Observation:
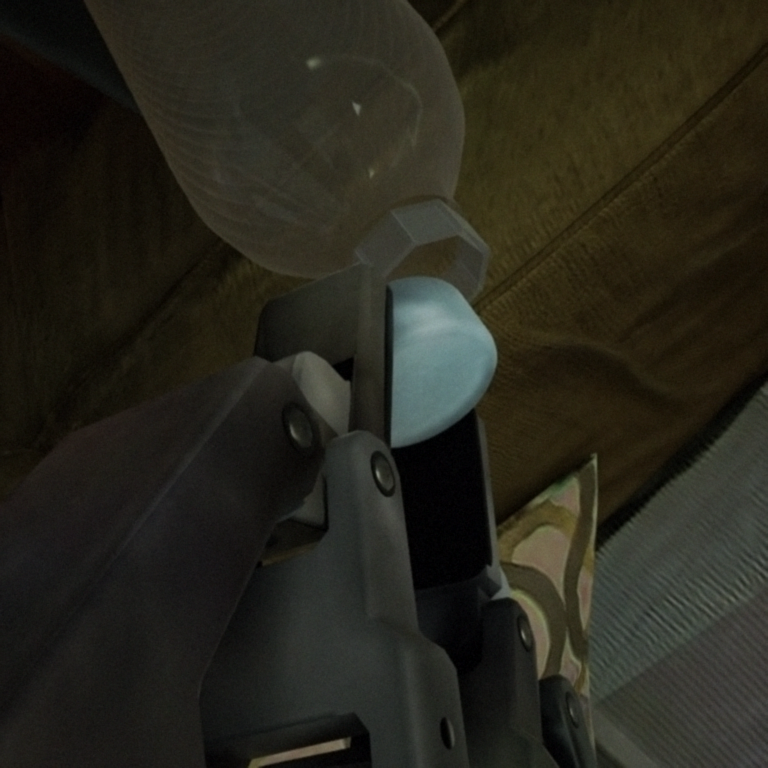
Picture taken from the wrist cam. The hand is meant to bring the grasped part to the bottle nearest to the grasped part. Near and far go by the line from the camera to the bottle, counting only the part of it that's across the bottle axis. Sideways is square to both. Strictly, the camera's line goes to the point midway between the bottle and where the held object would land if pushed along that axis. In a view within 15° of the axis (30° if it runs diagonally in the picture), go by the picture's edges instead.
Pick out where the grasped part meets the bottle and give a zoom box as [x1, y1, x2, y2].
[240, 120, 560, 440]
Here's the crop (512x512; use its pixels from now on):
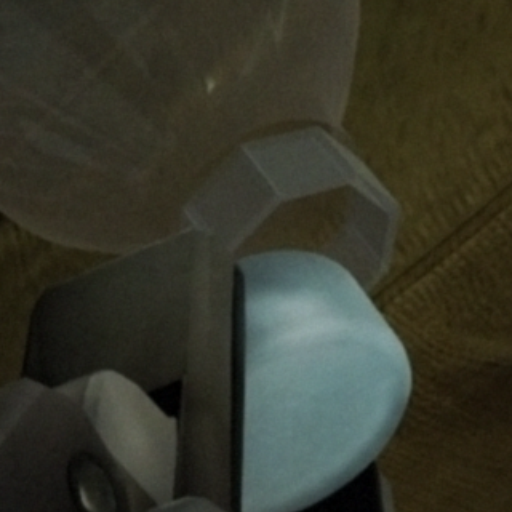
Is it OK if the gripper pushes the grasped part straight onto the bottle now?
No. Move the grasped part 11.6 mm right and 1.6 mm towards the camera. Then push it straight on.
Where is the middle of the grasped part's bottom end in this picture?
[242, 355]
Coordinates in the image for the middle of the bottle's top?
[306, 265]
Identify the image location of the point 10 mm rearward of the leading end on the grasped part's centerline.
[281, 417]
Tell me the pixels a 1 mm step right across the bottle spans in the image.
9.0
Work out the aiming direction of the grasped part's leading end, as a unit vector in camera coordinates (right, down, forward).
[-0.41, -0.69, 0.60]
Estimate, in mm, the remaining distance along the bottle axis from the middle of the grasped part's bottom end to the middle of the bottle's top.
4.1 mm
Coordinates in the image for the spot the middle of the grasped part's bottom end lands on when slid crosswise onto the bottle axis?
[323, 288]
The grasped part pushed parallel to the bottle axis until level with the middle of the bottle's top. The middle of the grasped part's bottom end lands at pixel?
[227, 332]
